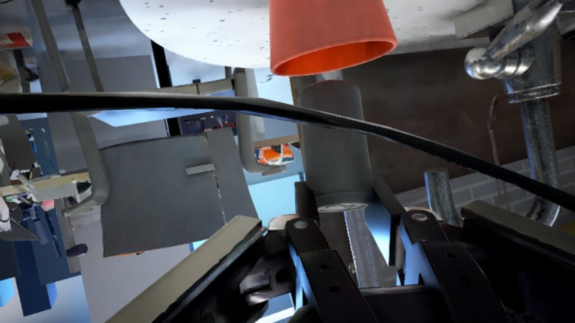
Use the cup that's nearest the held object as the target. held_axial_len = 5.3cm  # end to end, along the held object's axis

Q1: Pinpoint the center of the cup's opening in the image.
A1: [333, 60]
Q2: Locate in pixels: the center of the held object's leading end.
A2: [328, 92]
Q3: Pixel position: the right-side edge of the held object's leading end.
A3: [358, 87]
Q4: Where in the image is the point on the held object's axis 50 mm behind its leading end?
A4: [340, 200]
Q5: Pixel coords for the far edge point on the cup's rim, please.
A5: [334, 70]
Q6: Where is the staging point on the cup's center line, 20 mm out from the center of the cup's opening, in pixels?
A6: [340, 104]
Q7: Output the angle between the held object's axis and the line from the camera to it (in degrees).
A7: 64 degrees
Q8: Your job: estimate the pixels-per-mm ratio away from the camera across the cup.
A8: 0.4
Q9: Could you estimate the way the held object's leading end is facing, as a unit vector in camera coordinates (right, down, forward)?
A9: [-0.07, -0.96, 0.28]
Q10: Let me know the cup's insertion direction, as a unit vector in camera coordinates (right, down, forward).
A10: [-0.18, -0.98, -0.04]
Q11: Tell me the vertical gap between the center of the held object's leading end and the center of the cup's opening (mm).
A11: 13.6 mm
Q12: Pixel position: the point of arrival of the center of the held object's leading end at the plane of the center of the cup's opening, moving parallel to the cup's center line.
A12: [323, 62]
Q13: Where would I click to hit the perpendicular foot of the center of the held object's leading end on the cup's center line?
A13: [338, 90]
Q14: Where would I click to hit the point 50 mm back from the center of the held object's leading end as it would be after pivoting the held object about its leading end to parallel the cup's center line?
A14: [347, 199]
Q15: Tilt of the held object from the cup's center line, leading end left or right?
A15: right
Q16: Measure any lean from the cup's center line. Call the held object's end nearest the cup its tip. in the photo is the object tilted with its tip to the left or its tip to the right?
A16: right
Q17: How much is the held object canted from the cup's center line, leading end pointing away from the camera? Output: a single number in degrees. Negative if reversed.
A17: 20
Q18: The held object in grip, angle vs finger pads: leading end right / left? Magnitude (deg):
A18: 0 degrees
